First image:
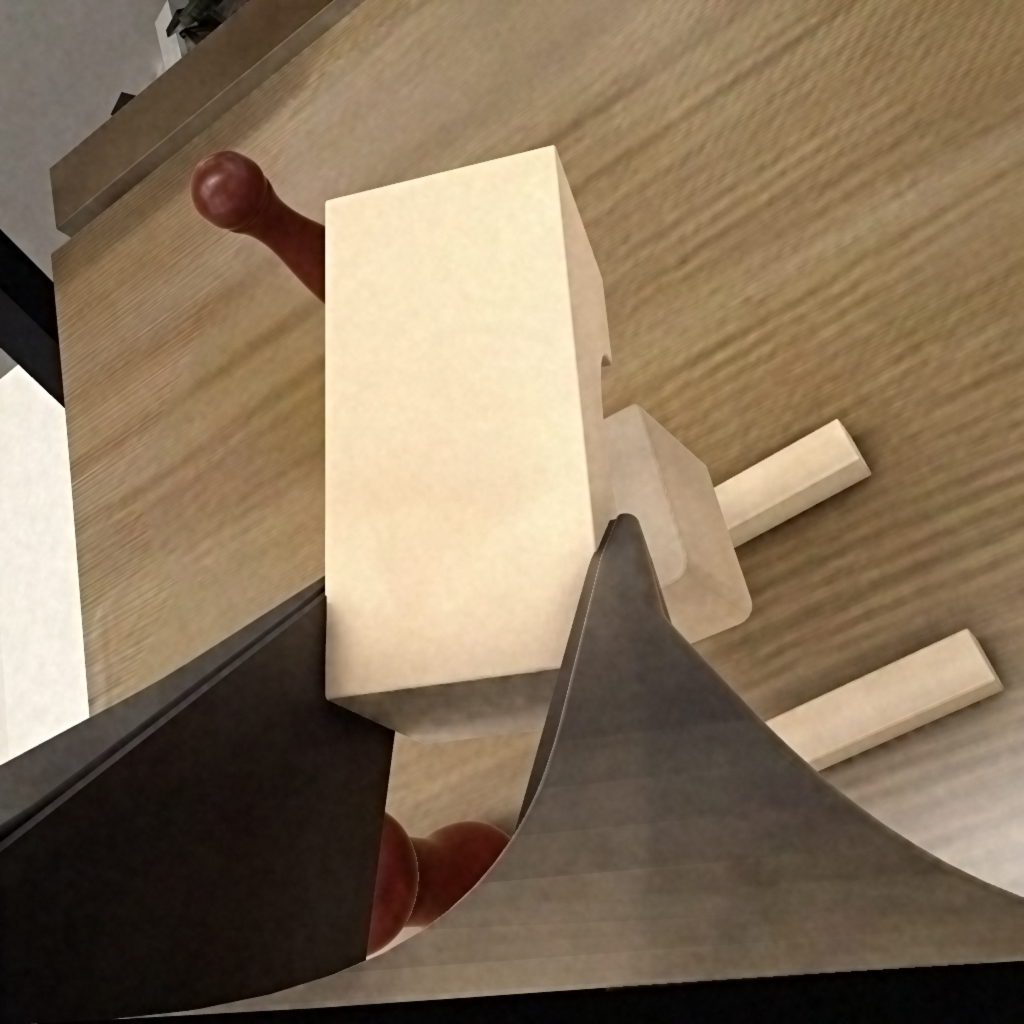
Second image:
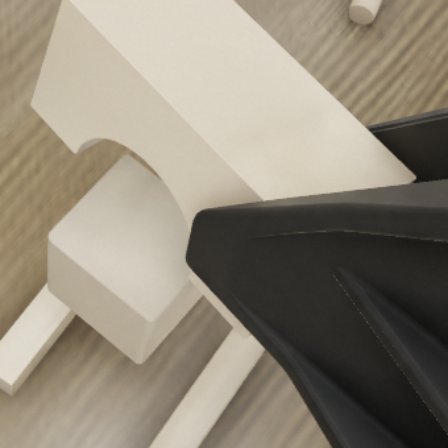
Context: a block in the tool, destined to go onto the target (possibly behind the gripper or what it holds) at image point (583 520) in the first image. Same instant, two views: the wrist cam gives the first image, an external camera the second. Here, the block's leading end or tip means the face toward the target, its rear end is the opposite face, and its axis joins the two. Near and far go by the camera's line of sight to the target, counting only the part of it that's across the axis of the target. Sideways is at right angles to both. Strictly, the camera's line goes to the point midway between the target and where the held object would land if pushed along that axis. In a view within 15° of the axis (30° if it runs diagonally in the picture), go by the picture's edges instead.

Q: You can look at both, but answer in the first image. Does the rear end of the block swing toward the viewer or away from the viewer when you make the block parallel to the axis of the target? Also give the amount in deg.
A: 12° away
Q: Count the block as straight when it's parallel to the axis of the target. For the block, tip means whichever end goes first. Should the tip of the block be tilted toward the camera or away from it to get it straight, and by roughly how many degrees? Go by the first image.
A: Toward the camera, 12°
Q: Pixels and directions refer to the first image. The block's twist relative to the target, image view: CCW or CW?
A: CW
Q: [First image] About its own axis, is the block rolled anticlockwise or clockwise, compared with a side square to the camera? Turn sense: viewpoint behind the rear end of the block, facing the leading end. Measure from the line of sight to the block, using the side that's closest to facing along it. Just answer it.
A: clockwise
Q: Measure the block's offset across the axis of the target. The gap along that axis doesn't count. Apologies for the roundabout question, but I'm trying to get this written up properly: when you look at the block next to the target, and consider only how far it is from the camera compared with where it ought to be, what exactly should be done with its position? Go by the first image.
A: Move it farther from the camera
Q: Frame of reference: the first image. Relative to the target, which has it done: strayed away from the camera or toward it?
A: toward
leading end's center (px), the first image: [518, 498]
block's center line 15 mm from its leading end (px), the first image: [485, 452]
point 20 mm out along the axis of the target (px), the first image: [518, 479]
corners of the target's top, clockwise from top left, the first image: [489, 474], [637, 400], [692, 574], [528, 643]
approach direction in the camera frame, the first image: [0.51, 0.30, 0.81]
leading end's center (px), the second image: [185, 186]
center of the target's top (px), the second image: [138, 234]
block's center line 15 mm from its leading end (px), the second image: [211, 137]
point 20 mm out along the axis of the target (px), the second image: [147, 191]
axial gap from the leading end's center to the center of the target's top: 27 mm
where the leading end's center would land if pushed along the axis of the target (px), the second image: [169, 245]
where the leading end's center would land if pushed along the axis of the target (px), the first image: [608, 551]
